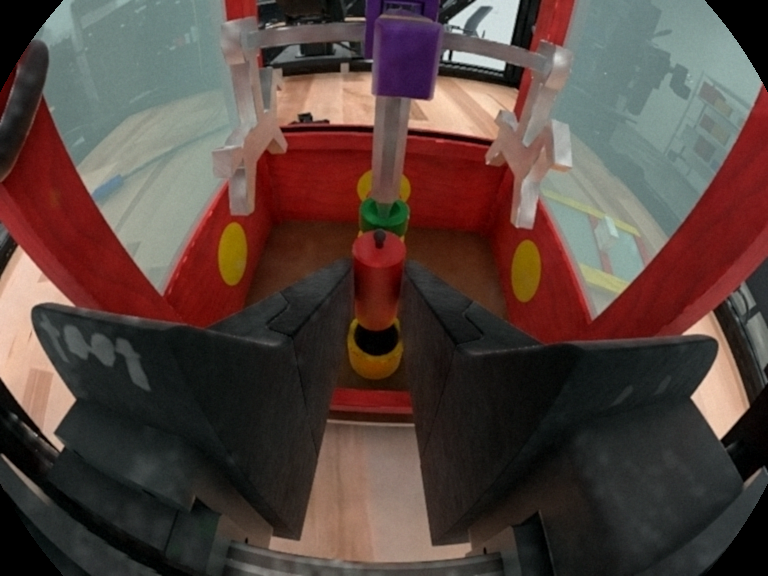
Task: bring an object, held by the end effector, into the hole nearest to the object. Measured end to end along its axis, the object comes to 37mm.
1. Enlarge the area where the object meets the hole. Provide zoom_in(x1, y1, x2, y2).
zoom_in(260, 170, 480, 390)
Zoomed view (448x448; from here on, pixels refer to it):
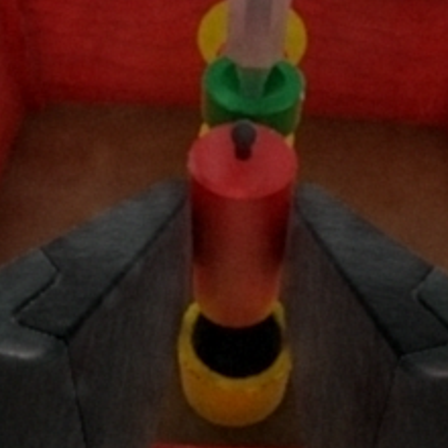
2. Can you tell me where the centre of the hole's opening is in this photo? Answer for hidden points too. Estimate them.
(237, 336)
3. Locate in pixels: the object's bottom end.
(235, 293)
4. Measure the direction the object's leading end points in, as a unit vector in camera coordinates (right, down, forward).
[-0.05, 0.62, 0.78]
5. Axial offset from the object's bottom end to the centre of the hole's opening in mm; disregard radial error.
3 mm
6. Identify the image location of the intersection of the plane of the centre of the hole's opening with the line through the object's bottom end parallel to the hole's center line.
(235, 302)
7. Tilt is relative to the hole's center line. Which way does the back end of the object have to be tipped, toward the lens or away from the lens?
Toward the lens
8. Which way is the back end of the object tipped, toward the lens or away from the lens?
Away from the lens
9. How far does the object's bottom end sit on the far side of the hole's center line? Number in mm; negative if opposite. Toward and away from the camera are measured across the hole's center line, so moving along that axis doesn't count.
7
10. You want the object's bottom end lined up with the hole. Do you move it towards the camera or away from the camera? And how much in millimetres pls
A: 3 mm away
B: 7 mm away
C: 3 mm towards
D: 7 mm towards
D
